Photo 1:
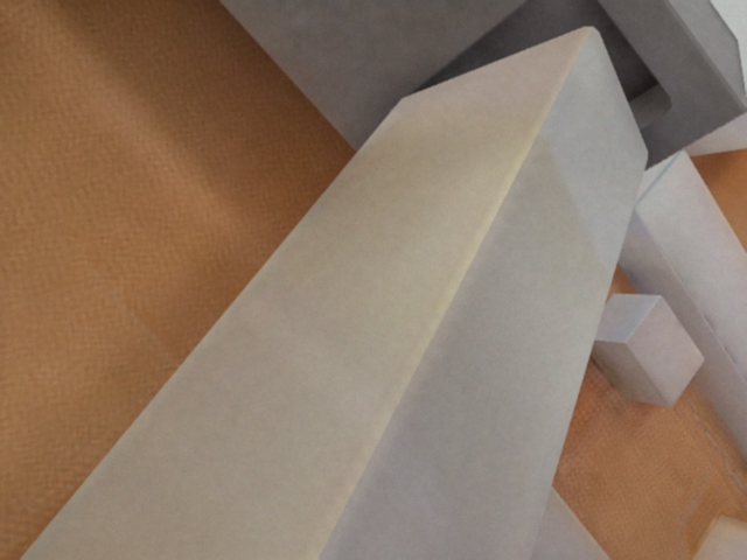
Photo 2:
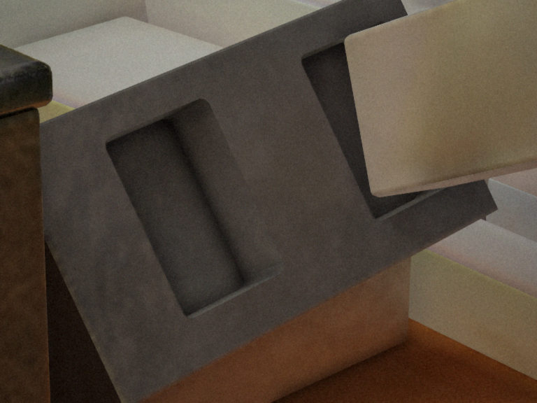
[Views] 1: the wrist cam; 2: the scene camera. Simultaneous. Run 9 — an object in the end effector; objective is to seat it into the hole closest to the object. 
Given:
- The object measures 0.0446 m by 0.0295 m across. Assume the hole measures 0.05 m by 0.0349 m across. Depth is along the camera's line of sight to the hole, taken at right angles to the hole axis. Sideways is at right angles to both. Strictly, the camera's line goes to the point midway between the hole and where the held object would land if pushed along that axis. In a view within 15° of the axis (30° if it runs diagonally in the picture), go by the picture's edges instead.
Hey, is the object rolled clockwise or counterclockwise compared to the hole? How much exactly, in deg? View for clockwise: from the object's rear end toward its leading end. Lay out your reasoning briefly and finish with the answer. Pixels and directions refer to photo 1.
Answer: Across its leading end, its midline runs from (489, 61) to (548, 184)
Matched to the hole, that would run from (475, 69) to (562, 178)
So it's rolled about 14° clockwise
=> clockwise, 14 degrees
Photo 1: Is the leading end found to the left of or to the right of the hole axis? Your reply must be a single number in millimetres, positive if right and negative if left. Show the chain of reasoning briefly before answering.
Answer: Leading end at (520, 125), hole at (522, 110)
Gap along the axis ≈ 5.7 mm
Pushed straight in, it lands at (524, 113)
Its miss has a component of 3.3 px right
Scale that way ≈ 4.8 px/mm
Offset = 3.3 / 4.8 = 0.7 mm
=> 0.7
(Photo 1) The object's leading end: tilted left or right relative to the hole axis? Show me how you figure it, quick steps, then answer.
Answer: Leading end at (520, 125)
50 mm back along its center line: (440, 268)
If it were straight, that would be at (469, 259)
The difference has a component of 24.8 px left
At about 6.34 px/mm, that's 24.8 / 6.34 = 3.9 mm
Its rear end leans asin(3.9 / 50) = 4° that way, so its leading end points right
=> right
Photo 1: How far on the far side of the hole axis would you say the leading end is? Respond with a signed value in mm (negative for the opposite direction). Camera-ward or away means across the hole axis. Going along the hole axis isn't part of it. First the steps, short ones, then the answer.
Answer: Photo 1: leading end at (520, 125), hole at (522, 110)
Photo 2: leading end at (395, 112), hole at (381, 119)
Let g be the gap along the axis, d the offset away from photo 1's camera, and s the offset to the right in photo 1
s ≈ 0.7 mm
In photo 1 it looks 2.8 mm out along the axis: 0.42 g + 0.91 d = 2.8
In photo 2 it looks 4.4 mm out along the axis: 0.65 g + 0.41 d + 0.63 s = 4.4
Solving: g = 5.9 mm, d = 0.4 mm
=> 0.4
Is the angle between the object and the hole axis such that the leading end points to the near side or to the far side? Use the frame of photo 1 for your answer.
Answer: near side
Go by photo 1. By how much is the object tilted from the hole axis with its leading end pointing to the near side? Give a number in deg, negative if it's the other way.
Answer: 4
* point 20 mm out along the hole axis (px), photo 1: (505, 153)
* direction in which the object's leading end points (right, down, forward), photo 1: [0.38, -0.59, 0.71]
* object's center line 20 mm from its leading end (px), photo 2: (443, 100)
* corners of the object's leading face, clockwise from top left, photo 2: (340, 37), (421, 30), (449, 186), (369, 198)
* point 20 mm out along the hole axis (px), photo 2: (425, 99)
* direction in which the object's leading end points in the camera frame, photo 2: [-0.57, 0.13, 0.81]
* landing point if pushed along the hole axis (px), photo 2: (383, 118)
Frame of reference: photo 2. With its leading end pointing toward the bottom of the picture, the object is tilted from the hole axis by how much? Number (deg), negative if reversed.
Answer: -6
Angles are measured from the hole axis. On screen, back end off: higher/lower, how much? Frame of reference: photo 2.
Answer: Lower, 6°
